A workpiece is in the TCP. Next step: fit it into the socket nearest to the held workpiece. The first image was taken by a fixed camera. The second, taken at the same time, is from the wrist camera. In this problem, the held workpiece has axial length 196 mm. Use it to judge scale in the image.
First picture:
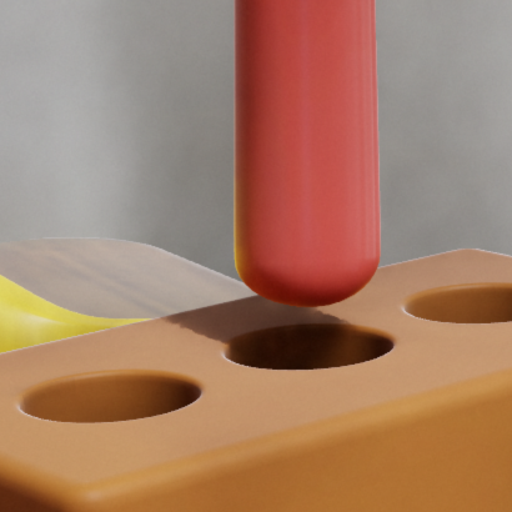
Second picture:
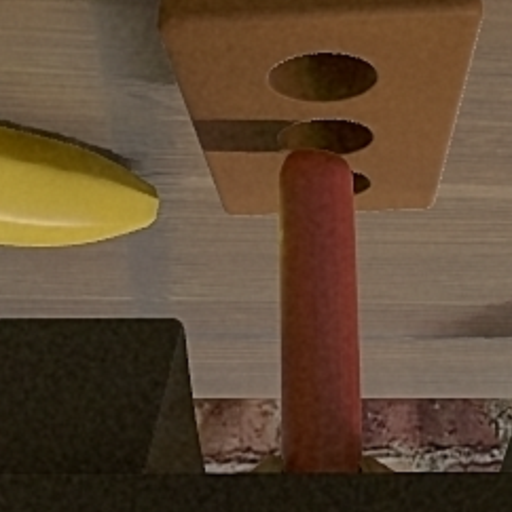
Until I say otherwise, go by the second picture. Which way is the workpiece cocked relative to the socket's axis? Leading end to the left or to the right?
right
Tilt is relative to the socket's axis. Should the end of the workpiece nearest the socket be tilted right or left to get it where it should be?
left
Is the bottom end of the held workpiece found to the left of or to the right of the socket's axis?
left
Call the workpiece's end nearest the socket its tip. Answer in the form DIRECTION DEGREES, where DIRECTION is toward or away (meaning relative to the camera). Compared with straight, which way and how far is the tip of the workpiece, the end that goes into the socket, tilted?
away 3.9
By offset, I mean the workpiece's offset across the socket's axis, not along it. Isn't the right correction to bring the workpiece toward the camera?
No
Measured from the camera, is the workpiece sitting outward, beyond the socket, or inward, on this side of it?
Inward
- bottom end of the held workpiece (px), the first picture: [308, 305]
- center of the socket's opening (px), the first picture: [308, 347]
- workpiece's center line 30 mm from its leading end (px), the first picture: [297, 49]
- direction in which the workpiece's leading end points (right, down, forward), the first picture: [0.03, 0.99, 0.16]
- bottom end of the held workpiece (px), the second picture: [314, 154]
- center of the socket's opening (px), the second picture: [325, 138]
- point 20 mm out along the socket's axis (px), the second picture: [329, 232]
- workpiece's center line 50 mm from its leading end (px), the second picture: [299, 421]
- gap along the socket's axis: 4 mm
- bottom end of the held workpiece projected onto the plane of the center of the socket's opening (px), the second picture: [314, 135]
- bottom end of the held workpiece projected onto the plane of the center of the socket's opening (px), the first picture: [310, 340]
